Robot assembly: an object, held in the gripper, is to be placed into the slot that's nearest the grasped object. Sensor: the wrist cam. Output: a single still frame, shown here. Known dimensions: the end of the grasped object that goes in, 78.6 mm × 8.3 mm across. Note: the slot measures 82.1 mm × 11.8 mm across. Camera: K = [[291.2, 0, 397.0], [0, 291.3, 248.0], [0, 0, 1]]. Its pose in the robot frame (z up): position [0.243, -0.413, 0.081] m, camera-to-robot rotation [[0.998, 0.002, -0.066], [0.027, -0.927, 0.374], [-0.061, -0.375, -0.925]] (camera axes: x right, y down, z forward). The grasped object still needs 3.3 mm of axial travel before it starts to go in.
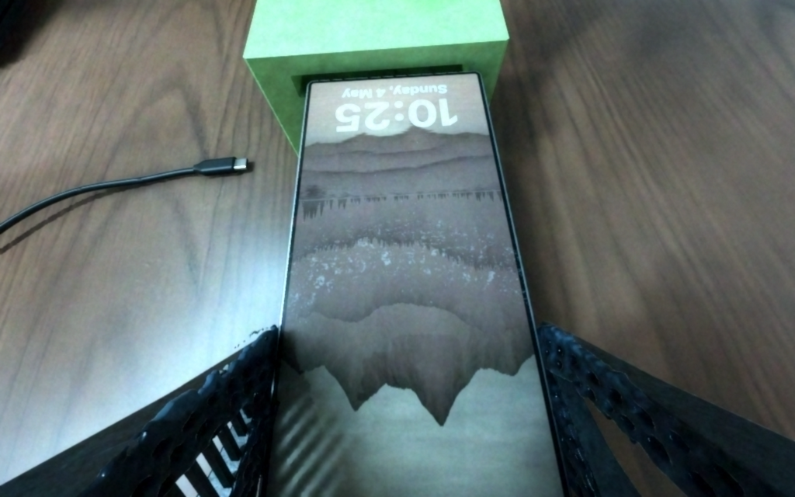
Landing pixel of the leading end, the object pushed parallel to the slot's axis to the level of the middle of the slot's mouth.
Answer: (395, 77)

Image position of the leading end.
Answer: (395, 82)

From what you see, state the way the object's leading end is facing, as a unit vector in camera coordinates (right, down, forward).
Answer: [-0.02, -0.92, 0.38]

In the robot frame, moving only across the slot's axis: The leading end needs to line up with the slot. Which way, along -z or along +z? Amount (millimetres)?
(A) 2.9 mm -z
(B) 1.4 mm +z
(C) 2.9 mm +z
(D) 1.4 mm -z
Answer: D

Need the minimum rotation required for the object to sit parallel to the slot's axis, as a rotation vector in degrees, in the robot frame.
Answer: [0, 0, 0]

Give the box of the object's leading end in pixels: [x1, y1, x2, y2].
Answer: [311, 70, 479, 94]

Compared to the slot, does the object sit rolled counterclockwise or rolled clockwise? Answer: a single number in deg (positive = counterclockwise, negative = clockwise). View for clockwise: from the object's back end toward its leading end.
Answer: -1

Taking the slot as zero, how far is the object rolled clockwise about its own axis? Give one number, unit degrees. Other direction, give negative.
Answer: 1

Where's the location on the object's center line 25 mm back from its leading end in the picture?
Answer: (396, 123)

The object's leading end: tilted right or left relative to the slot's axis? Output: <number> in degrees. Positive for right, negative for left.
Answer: 0

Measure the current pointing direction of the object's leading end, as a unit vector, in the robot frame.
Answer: [-0.05, 1.00, -0.01]

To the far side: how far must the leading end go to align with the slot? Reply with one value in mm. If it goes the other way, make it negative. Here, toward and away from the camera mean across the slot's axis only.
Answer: 2.0

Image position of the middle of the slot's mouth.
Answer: (380, 81)
